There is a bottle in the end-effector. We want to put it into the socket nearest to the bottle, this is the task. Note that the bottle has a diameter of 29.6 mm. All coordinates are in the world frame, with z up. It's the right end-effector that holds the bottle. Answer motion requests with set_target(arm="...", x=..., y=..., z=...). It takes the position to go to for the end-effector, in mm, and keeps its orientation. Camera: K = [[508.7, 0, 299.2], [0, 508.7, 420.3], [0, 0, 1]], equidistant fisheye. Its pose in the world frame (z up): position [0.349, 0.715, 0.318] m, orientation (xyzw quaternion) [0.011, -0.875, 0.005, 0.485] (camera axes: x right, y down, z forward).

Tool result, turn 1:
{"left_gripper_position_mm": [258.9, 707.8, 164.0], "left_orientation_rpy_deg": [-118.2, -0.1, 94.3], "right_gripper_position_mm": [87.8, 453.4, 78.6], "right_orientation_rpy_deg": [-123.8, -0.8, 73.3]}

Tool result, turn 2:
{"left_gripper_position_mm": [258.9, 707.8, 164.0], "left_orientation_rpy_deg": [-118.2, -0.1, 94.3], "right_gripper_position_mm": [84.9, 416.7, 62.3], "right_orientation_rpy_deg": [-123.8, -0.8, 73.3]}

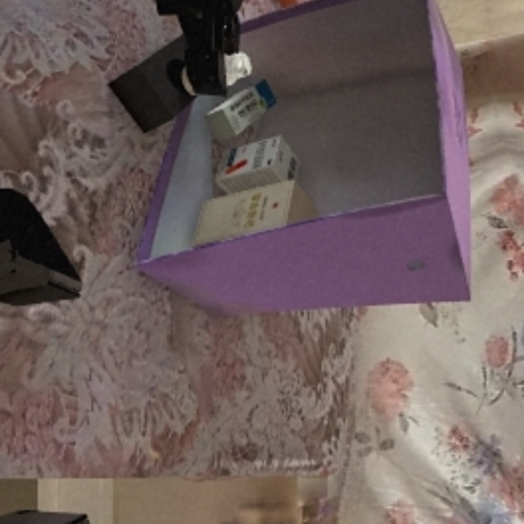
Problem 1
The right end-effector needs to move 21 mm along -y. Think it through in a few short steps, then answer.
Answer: Now at [84.9, 416.7, 62.3]
Move by [0.0, -21.0, 0.0]
x: 84.9 + 0.0 = 84.9
y: 416.7 - 21.0 = 395.7
z: 62.3 + 0.0 = 62.3
Final answer: set_target(arm="right", x=84.9, y=395.7, z=62.3)

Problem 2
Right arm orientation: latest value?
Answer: [-123.8, -0.8, 73.3]
